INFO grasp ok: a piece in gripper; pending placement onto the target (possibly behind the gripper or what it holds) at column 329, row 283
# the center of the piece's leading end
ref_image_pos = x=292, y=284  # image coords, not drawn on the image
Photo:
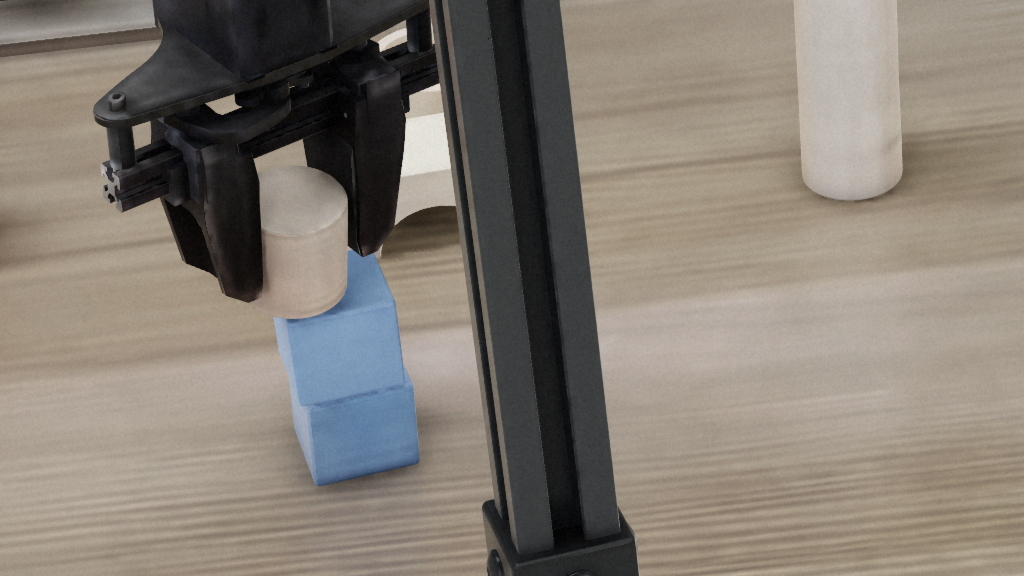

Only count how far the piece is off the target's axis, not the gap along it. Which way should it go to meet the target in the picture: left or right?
Right

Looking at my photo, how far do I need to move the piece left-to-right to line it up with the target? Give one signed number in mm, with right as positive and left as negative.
+9.8 mm

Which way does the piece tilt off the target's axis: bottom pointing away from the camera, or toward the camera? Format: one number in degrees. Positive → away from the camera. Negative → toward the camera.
6

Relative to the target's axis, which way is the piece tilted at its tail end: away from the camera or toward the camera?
toward

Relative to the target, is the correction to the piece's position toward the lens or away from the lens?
Away from the lens

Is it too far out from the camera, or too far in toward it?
Too far in toward the camera, 5.5 mm.

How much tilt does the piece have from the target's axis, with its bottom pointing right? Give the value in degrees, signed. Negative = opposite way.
-5

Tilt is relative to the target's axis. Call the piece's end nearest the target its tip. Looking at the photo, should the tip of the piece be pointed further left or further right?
It should be pointed further right.
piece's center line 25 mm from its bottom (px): x=292, y=211
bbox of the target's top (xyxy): [264, 243, 396, 323]
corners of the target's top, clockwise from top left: x=264, y=265, x=371, y=243, x=396, y=300, x=287, y=323
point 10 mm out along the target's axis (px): x=326, y=252
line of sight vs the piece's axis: 49 degrees
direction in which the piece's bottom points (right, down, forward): [-0.03, 0.76, 0.65]
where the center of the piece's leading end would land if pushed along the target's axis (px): x=294, y=299
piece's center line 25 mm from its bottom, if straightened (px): x=282, y=206
